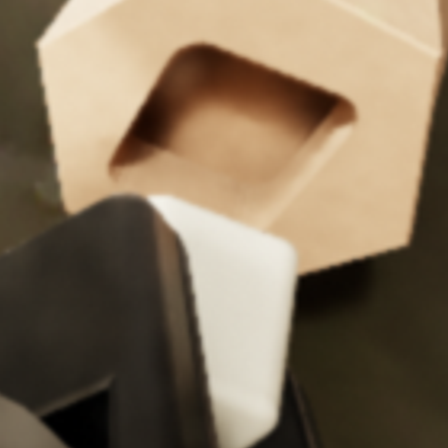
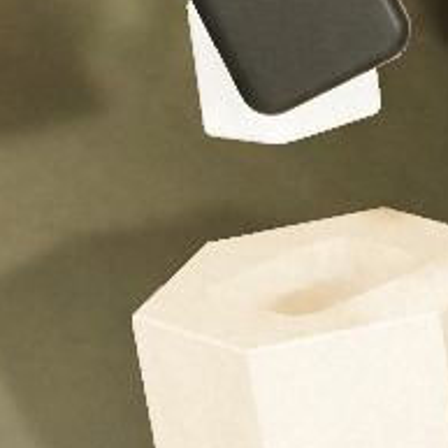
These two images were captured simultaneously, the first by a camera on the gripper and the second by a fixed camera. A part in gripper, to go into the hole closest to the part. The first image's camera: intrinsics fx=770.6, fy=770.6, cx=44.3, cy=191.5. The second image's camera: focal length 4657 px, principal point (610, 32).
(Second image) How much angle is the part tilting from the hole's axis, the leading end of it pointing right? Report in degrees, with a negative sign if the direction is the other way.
-2

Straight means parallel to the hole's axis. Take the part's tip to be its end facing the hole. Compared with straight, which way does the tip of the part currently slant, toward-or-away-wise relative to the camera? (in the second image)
Toward the camera

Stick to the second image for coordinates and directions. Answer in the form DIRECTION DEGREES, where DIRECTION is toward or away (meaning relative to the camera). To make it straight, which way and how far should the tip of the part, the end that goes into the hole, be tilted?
away 4
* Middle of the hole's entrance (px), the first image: (221, 146)
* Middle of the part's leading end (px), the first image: (184, 268)
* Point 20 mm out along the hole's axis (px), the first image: (186, 268)
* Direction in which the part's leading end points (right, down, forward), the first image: [0.32, -0.66, 0.68]
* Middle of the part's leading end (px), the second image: (293, 123)
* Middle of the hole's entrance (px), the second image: (318, 275)
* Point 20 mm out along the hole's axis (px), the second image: (292, 123)
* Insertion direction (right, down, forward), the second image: [0.14, 0.94, 0.31]
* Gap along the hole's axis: 2.0 cm
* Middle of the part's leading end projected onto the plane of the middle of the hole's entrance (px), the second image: (319, 276)
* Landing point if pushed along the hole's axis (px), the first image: (220, 146)
